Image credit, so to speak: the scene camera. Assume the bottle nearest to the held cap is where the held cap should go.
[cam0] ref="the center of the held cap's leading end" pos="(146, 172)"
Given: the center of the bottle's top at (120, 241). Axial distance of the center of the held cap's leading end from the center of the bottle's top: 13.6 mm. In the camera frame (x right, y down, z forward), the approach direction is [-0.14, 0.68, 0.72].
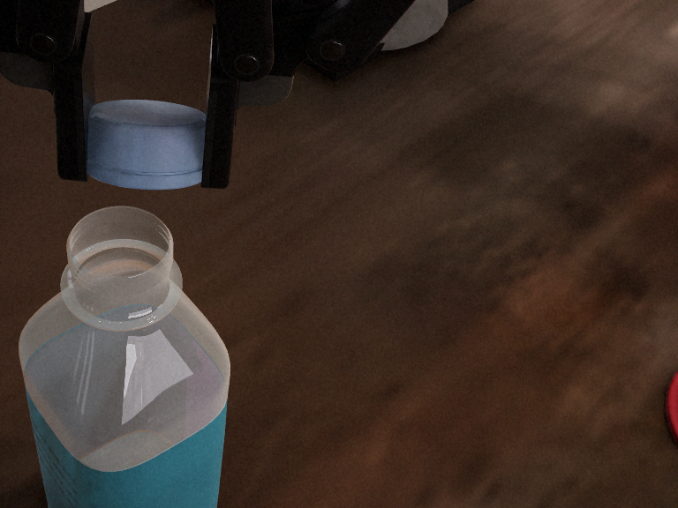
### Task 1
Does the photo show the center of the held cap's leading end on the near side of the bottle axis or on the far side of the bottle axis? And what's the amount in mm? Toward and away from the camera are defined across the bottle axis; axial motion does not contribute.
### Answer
12 mm to the far side
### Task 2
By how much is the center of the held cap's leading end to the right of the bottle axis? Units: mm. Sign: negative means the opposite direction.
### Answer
+7
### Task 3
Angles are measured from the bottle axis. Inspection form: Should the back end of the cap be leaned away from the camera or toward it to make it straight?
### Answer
The back end should be leaned 25° toward the camera.
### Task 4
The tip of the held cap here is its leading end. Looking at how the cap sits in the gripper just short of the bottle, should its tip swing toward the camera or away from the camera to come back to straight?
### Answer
Its tip should swing 25° away from the camera.
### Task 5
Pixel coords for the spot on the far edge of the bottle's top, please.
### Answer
(119, 205)
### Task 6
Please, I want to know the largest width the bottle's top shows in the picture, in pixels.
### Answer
107
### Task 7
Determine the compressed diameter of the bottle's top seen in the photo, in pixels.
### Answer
75
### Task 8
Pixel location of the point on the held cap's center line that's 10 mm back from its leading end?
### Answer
(148, 134)
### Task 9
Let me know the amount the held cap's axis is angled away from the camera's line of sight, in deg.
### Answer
73
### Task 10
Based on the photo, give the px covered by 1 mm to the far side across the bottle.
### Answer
2.8
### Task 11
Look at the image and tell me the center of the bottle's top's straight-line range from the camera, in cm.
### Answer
24.4 cm
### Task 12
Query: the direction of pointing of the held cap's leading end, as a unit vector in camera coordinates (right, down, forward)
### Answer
[-0.11, 0.93, 0.36]
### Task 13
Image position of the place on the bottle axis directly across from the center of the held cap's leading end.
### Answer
(118, 203)
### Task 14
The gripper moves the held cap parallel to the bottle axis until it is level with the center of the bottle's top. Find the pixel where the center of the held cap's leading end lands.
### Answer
(147, 209)
